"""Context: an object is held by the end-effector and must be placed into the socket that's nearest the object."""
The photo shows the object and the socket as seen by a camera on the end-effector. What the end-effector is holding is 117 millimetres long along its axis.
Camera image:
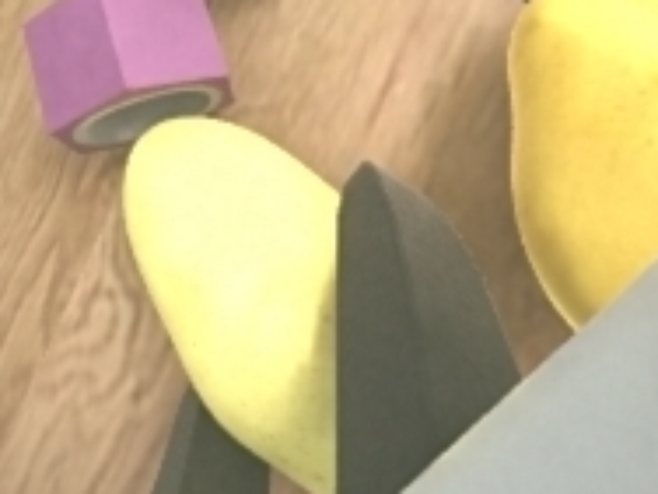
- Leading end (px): (149, 134)
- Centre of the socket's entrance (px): (148, 117)
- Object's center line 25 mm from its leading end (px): (205, 200)
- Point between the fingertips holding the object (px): (308, 279)
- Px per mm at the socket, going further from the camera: 1.0
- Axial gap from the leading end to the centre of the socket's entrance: 6 mm
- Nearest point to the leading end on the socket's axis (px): (154, 136)
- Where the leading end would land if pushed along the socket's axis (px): (143, 114)
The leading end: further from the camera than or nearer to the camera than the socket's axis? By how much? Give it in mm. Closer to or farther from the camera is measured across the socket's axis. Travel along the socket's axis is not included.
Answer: Unclear from this view: probably between 6 mm nearer and 9 mm further. I'd look again from closer, or from another side.
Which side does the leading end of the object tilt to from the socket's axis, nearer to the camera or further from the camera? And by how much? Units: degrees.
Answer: 10° further
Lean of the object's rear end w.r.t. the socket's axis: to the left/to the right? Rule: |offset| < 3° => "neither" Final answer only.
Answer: Right
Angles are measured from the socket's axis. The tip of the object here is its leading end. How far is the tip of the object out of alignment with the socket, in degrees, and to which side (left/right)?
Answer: 22 degrees, left
